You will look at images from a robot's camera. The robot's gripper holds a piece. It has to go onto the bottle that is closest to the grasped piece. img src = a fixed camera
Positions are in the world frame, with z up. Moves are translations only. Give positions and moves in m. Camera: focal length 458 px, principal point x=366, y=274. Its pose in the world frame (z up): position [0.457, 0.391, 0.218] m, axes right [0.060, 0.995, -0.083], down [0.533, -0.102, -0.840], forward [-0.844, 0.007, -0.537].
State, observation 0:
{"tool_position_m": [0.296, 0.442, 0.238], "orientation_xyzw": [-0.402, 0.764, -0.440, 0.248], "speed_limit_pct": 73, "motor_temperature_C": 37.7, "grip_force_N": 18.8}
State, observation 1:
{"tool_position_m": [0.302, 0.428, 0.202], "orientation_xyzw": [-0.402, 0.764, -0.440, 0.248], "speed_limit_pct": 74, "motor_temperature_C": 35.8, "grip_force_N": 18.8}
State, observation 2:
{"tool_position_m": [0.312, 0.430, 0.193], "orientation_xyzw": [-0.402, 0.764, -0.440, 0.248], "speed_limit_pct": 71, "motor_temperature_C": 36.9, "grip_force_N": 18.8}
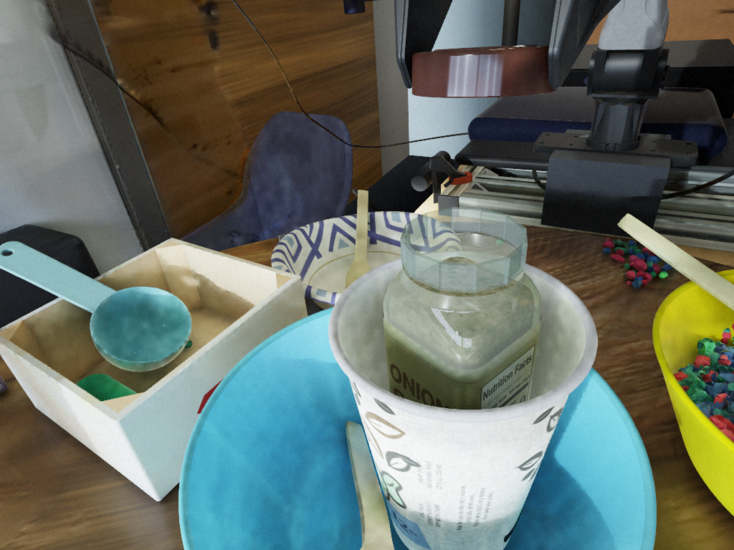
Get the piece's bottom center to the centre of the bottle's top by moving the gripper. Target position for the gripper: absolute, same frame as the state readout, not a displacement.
[0.338, 0.419, 0.157]
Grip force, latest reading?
18.8 N
